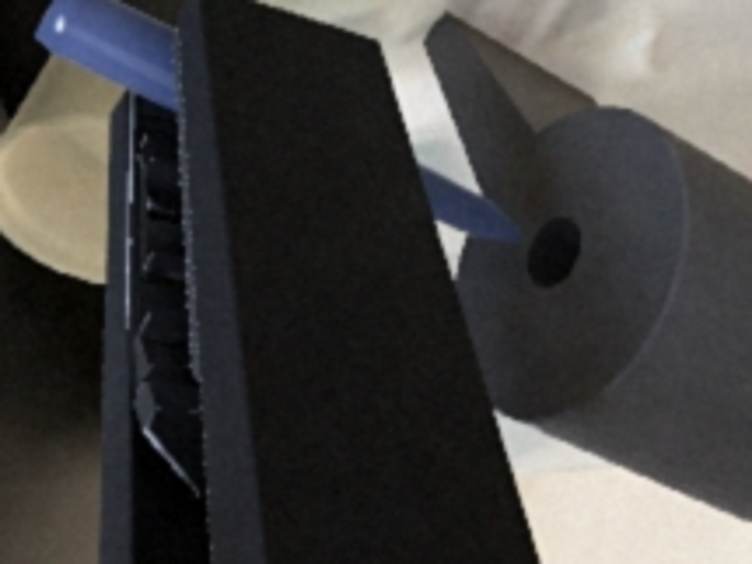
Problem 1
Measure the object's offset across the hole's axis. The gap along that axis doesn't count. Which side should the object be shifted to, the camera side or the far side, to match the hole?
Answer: The camera side, 2 mm.
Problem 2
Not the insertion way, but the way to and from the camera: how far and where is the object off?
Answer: 2 mm too far from the camera
